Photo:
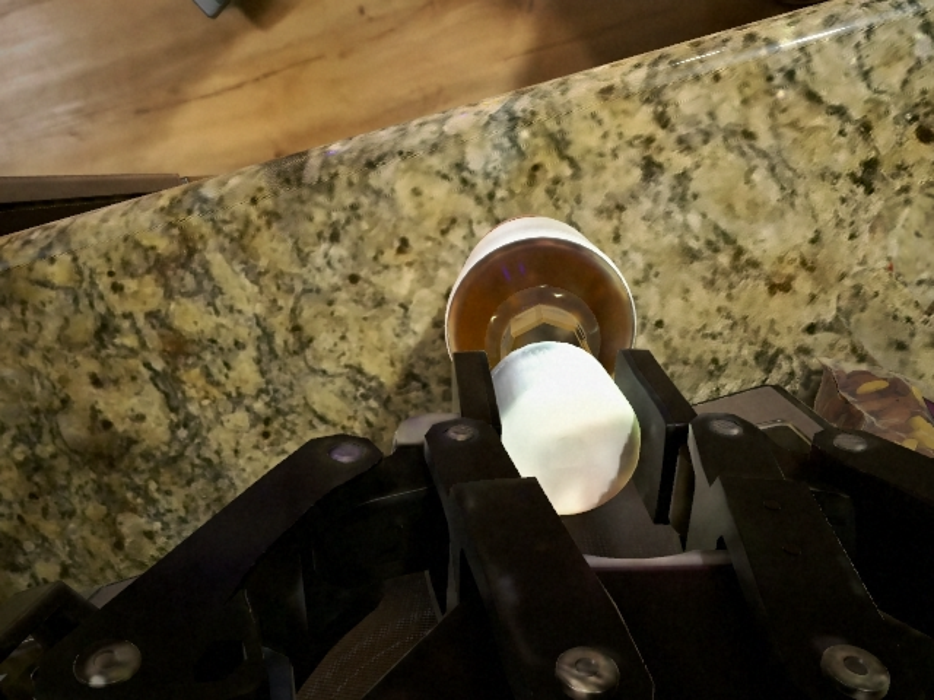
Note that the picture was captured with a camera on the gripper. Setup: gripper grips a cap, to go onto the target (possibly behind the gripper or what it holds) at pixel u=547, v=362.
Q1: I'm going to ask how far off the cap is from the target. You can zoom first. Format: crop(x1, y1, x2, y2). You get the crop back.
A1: crop(450, 240, 700, 490)
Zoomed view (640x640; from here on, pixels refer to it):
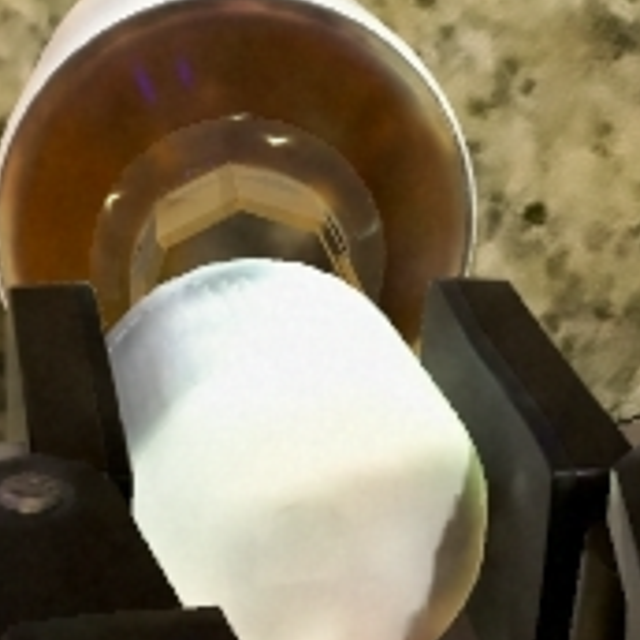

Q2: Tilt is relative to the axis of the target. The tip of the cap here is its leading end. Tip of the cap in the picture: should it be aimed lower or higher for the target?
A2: lower

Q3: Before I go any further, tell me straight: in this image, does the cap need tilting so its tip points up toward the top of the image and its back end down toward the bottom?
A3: No

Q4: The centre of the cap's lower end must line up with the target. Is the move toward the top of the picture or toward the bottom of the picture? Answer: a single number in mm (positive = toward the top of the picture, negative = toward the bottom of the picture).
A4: 0

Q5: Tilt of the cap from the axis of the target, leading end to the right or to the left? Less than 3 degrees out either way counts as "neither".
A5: left

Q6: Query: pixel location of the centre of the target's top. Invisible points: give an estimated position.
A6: (248,312)

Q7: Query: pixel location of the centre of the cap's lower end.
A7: (248,422)

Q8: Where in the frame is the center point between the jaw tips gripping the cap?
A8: (247,381)

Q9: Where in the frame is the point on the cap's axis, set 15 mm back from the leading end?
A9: (277,498)

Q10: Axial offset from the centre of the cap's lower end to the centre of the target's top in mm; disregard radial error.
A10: Unclear when looking along the axis: roughly 22 to 44 mm. A side view would settle it.

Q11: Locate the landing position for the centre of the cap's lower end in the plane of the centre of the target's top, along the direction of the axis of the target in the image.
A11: (229,316)
